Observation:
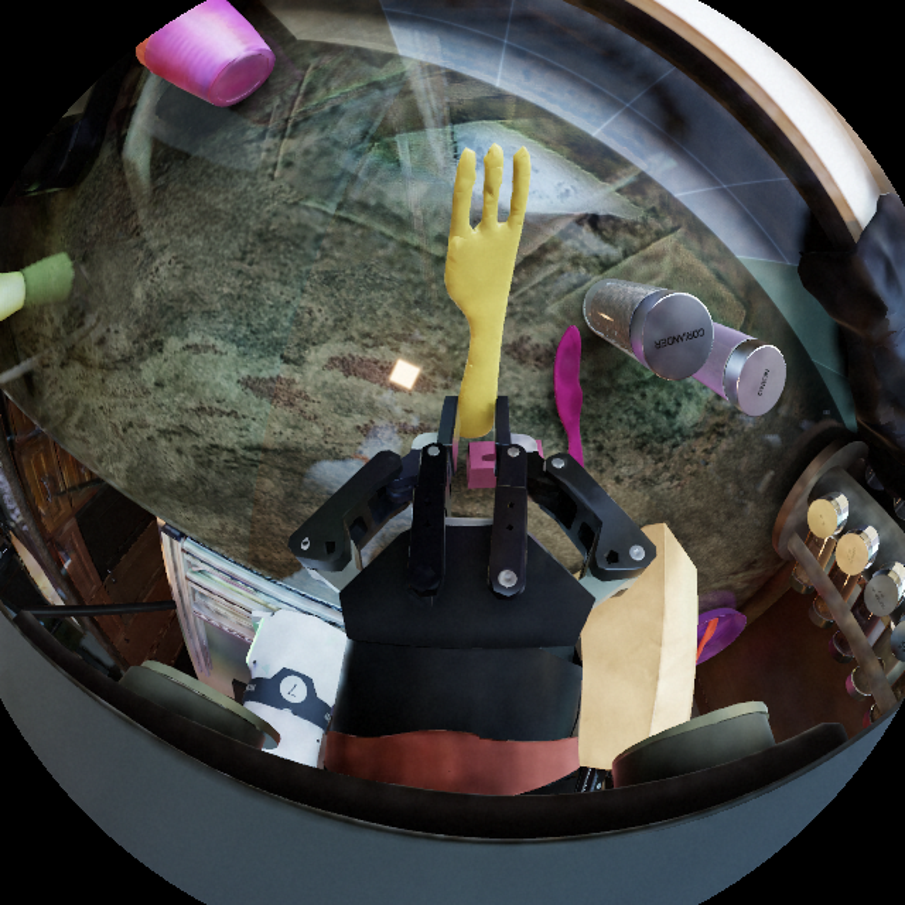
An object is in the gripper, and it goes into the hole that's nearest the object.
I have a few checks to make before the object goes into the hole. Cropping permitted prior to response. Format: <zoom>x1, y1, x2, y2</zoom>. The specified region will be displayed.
<zoom>360, 330, 520, 490</zoom>
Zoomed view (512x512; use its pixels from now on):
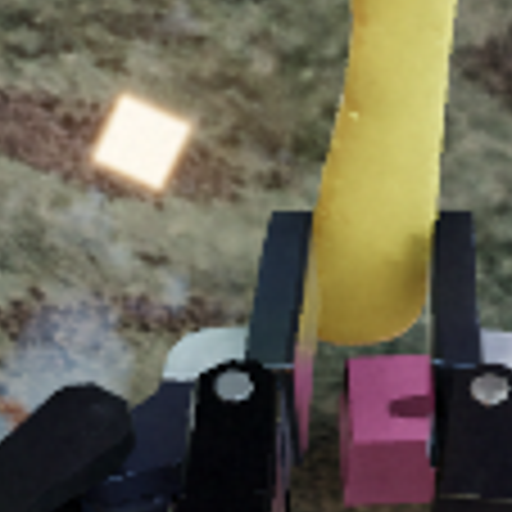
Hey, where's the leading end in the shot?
(357, 340)
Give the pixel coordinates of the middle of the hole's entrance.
(445, 406)
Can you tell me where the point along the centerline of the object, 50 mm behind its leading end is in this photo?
(369, 187)
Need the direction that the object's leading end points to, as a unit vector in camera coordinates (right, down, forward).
[0.01, 0.42, 0.91]
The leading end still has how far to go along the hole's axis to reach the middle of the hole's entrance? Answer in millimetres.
20.1 mm
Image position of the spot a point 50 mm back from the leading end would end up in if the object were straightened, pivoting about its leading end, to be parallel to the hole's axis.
(374, 179)
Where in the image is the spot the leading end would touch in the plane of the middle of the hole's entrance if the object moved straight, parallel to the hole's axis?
(352, 388)
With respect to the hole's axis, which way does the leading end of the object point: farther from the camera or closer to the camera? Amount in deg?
farther, 2°
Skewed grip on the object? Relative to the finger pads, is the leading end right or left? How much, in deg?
left, 4°
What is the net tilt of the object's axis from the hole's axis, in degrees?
2°
